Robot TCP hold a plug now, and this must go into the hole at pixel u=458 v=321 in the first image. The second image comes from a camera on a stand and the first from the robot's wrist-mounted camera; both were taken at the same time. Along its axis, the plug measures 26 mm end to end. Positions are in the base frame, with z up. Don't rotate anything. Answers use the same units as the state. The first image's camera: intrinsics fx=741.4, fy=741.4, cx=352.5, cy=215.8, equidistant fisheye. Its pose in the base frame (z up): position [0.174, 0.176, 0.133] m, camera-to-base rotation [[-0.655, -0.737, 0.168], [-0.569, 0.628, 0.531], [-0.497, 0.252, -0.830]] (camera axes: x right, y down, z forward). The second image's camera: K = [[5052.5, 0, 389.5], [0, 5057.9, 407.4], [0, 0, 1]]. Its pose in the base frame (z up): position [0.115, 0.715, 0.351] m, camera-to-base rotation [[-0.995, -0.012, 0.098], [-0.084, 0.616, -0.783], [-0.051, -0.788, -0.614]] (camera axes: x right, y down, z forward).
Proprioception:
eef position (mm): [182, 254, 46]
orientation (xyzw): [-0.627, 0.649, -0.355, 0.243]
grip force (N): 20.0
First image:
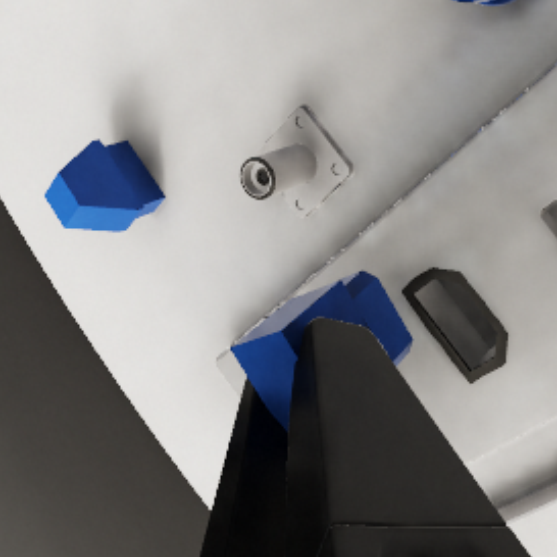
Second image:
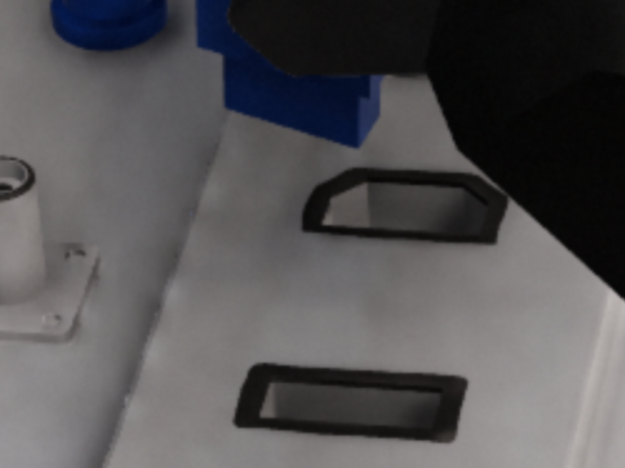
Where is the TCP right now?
[182, 254, 46]
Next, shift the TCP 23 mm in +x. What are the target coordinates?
[205, 254, 46]
